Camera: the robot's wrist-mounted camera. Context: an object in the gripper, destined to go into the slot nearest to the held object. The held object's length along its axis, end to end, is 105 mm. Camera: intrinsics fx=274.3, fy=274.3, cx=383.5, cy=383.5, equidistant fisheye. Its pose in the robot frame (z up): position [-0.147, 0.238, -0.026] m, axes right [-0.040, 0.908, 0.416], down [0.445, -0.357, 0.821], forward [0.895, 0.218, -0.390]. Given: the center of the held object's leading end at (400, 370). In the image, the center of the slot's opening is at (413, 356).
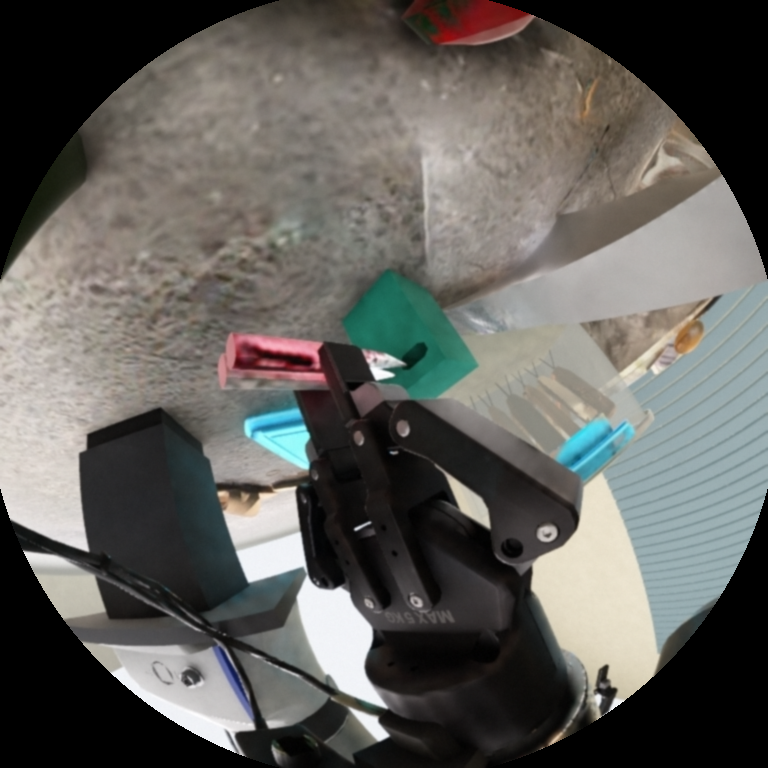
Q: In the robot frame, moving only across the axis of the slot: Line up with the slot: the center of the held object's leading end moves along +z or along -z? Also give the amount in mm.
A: 2.7 mm -z
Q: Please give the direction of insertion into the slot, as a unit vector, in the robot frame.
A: [0.66, 0.75, 0.00]
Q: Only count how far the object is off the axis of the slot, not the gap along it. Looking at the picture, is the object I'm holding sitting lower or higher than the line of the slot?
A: lower
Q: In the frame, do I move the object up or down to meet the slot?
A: up
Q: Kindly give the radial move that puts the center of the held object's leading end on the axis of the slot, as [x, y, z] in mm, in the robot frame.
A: [-8.2, 7.2, -2.7]
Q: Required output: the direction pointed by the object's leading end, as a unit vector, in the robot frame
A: [0.66, 0.75, -0.01]
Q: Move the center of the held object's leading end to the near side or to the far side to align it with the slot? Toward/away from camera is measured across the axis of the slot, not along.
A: near side
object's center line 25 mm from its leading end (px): (372, 367)
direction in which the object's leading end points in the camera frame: [0.65, 0.01, 0.76]
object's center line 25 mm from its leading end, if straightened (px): (372, 367)
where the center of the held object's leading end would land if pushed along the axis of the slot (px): (403, 370)
